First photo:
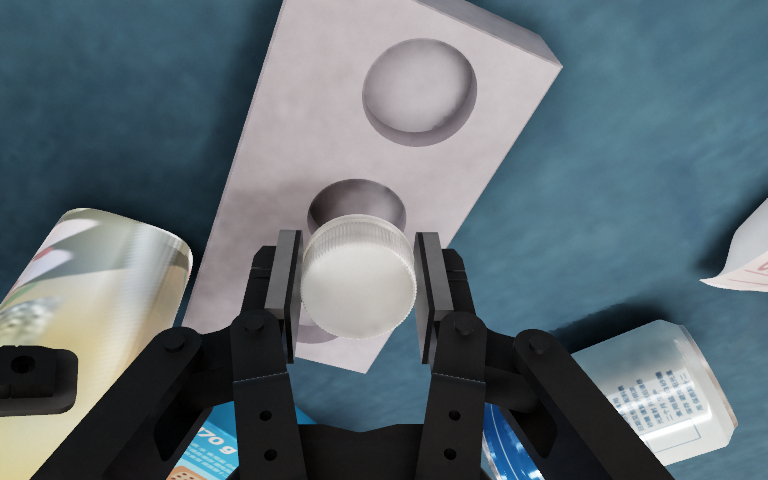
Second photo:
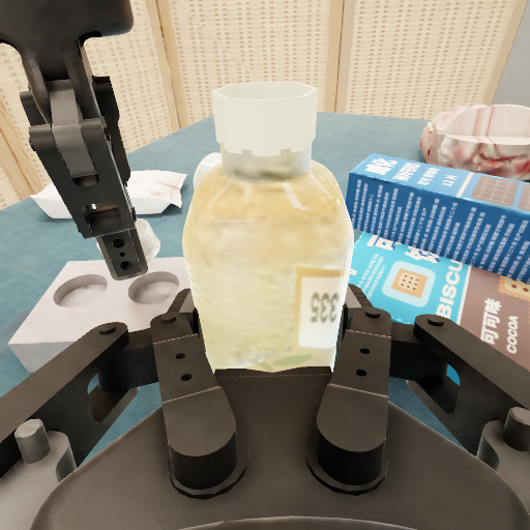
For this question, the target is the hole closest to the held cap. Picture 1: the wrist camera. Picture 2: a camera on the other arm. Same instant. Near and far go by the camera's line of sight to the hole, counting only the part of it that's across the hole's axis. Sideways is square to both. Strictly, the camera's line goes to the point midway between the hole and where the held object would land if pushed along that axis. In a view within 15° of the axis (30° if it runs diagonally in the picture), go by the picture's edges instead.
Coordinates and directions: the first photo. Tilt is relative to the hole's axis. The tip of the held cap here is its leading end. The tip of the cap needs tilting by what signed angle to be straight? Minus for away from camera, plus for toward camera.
+11.2°
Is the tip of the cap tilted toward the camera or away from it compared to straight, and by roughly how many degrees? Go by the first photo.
Away from the camera, 11.2°
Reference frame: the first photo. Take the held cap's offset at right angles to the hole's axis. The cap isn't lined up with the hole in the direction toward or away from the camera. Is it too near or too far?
Too near
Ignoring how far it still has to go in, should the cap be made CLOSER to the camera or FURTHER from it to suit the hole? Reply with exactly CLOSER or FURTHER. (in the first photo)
FURTHER
